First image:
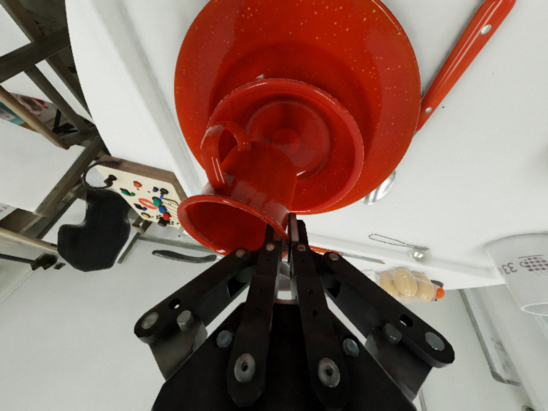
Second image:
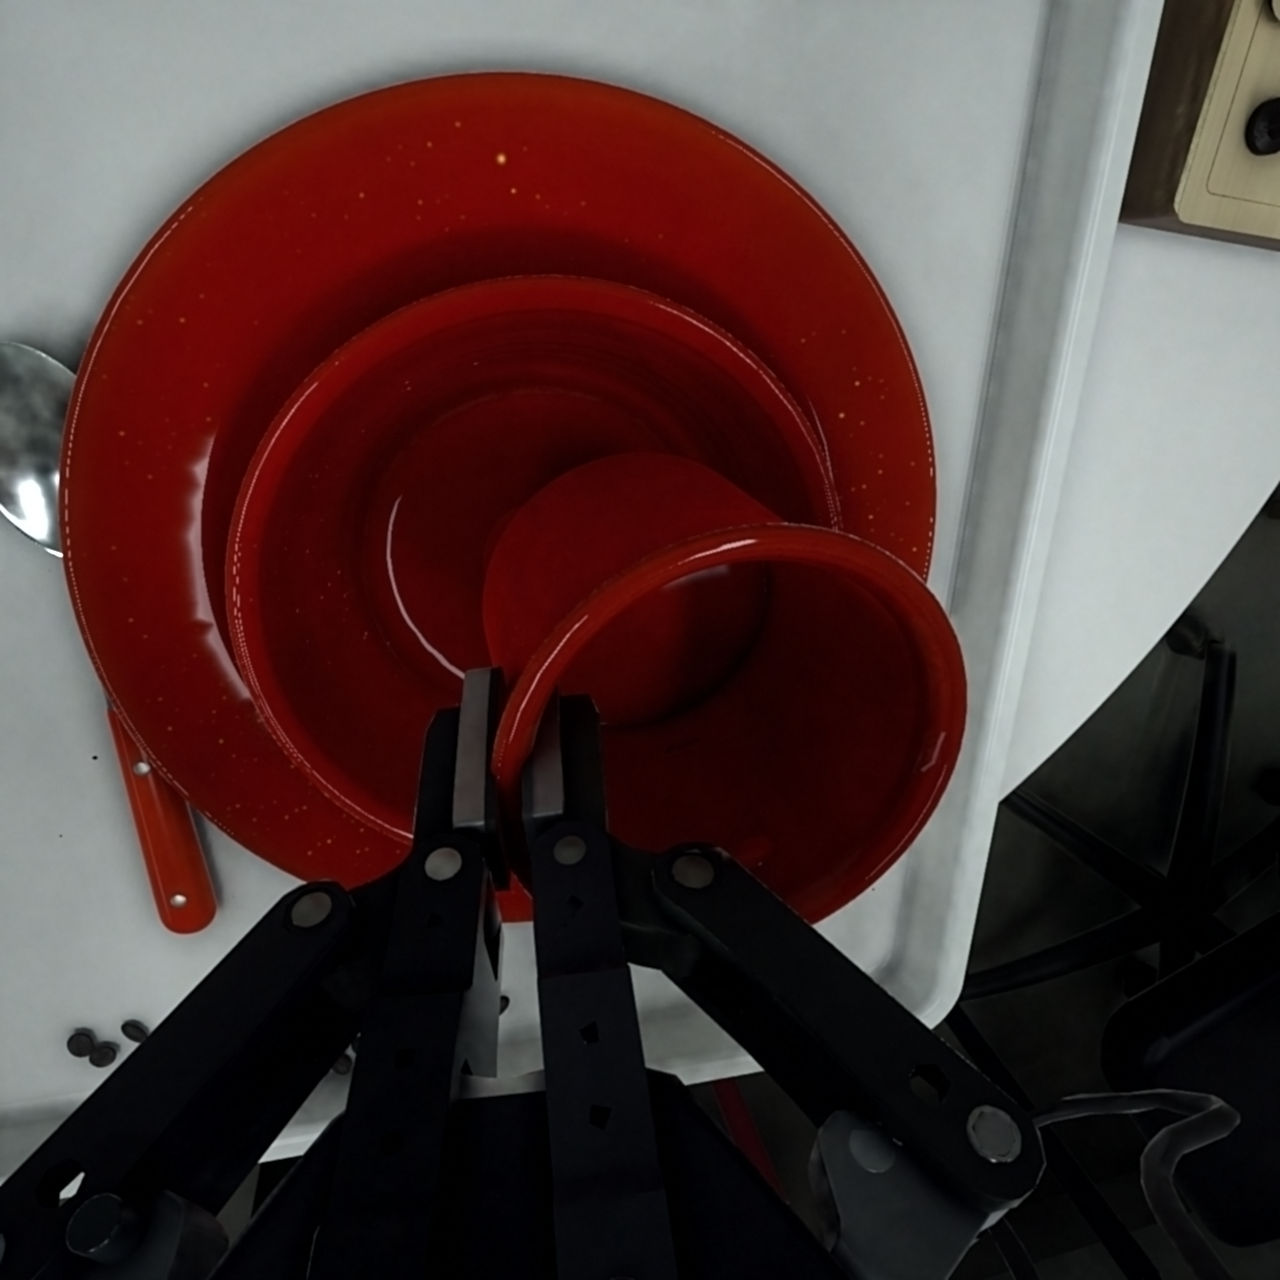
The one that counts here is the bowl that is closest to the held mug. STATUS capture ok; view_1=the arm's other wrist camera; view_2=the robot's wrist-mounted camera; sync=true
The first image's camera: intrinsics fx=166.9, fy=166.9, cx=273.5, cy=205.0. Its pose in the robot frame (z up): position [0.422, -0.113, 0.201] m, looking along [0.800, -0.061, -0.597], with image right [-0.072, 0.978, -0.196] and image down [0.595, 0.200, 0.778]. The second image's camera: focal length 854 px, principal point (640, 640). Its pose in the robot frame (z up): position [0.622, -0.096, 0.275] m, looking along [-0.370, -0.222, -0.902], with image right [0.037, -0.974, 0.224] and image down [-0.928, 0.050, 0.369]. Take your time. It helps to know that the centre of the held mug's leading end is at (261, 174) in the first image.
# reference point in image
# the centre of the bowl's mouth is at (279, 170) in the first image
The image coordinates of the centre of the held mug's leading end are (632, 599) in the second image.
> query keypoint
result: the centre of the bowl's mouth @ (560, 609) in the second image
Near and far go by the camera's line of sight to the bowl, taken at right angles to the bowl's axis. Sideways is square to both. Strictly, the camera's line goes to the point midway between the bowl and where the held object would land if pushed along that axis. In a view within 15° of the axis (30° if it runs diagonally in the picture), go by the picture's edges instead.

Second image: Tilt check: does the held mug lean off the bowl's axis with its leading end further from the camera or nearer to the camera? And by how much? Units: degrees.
4 degrees nearer
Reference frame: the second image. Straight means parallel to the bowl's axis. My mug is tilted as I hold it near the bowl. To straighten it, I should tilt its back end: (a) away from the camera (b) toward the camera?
b
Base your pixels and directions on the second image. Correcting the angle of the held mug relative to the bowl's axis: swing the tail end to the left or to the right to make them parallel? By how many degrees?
0 degrees
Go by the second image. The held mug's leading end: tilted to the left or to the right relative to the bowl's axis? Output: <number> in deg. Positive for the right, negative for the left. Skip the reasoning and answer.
0
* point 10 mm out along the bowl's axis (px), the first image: (277, 177)
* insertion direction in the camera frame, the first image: [0.20, -0.78, 0.60]
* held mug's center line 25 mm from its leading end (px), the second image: (658, 638)
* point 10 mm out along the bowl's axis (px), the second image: (565, 622)
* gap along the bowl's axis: 5.9 mm
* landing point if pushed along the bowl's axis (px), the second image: (627, 591)
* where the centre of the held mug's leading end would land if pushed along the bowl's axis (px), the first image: (262, 170)
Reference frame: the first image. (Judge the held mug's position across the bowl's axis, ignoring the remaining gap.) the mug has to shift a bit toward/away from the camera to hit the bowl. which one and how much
toward, 7.3 mm
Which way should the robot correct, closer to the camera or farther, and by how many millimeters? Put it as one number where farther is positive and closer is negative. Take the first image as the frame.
-7.3 mm
